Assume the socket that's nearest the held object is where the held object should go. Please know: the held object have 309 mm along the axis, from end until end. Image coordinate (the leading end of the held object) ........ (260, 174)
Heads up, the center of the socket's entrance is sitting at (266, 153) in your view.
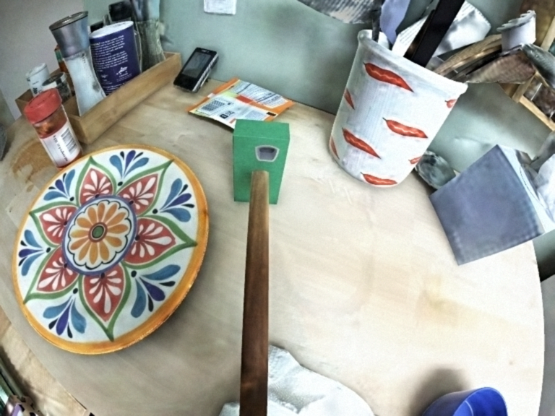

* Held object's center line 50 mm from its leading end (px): (258, 223)
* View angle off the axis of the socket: 42°
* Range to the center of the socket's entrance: 22.7 cm
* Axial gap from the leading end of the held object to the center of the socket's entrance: 20.0 mm
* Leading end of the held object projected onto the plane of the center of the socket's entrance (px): (261, 158)

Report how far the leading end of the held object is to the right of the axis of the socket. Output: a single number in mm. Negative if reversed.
-4.7

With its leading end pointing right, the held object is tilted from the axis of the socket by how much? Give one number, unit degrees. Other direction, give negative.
-1

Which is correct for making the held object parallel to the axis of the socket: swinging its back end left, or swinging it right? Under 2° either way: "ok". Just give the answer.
ok

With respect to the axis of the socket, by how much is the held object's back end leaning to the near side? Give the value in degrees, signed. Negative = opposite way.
0

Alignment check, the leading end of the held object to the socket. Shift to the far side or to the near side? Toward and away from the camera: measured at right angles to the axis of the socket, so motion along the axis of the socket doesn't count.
Near side
